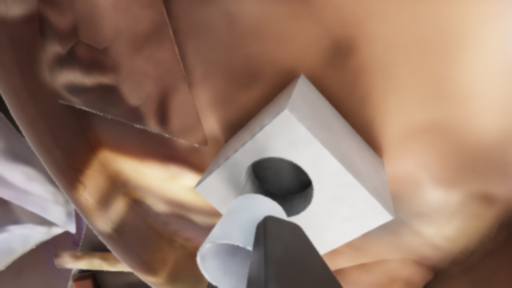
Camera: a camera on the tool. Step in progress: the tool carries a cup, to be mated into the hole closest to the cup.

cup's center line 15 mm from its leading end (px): (242, 257)

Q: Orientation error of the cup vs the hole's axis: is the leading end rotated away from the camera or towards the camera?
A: towards

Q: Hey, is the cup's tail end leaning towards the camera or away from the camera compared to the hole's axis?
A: away
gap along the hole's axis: 5.2 mm
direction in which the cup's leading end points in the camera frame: [0.29, -0.51, 0.81]
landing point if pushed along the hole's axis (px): (262, 205)

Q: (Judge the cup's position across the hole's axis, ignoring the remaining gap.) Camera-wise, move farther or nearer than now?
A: Nearer

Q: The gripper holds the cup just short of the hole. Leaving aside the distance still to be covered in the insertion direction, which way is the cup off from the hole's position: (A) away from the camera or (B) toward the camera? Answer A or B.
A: A
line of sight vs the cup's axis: 48°
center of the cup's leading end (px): (258, 216)
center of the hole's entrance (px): (276, 188)
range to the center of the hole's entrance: 9.4 cm

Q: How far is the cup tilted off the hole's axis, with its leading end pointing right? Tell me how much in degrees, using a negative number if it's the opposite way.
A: 1
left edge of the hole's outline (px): (242, 176)
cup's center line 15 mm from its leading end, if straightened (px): (244, 255)
